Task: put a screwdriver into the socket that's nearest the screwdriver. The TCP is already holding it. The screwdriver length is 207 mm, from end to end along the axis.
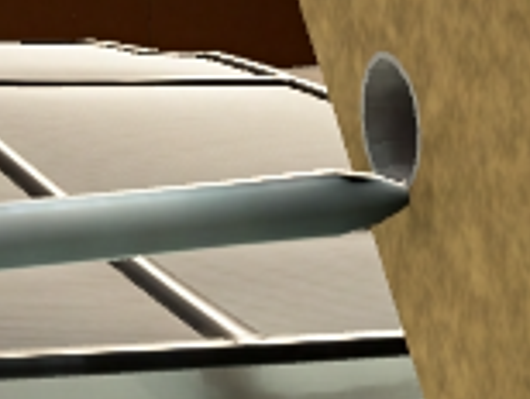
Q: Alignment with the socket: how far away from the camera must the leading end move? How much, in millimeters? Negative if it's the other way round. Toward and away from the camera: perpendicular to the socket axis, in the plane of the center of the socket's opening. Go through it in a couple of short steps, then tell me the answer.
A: Leading end at (407, 196), socket at (390, 122)
Gap along the axis ≈ 0.2 mm
Pushed straight in, it lands at (409, 196)
Its miss has a component of 11.8 px closer to the camera
Scale that way ≈ 4.92 px/mm
Offset = 11.8 / 4.92 = 2.4 mm
So: +2.4
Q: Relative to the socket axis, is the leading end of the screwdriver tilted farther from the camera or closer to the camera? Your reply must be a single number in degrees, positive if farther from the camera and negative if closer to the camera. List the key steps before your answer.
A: Leading end at (407, 196)
20 mm back along its center line: (163, 219)
If it were straight, that would be at (165, 222)
The difference has a component of 2.3 px farther from the camera
At about 4.17 px/mm, that's 2.3 / 4.17 = 0.6 mm
Its back end leans asin(0.6 / 20) = 2° that way, so its leading end points closer to the camera
So: -2
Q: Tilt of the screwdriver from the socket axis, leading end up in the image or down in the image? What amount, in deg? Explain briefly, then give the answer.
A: Leading end at (407, 196)
20 mm back along its center line: (163, 219)
If it were straight, that would be at (165, 222)
The difference has a component of 3.2 px up in the image
At about 13.07 px/mm, that's 3.2 / 13.07 = 0.2 mm
Its back end leans asin(0.2 / 20) = 1° that way, so its leading end points down in the image
So: 1 degree down
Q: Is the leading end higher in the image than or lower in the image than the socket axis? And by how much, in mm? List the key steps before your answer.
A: Leading end at (407, 196), socket at (390, 122)
Gap along the axis ≈ 0.2 mm
Pushed straight in, it lands at (409, 196)
Its miss has a component of 74.6 px down in the image
Scale that way ≈ 12.35 px/mm
Offset = 74.6 / 12.35 = 6.0 mm
So: 6.0 mm lower
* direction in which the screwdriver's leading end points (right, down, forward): [0.86, -0.10, 0.51]
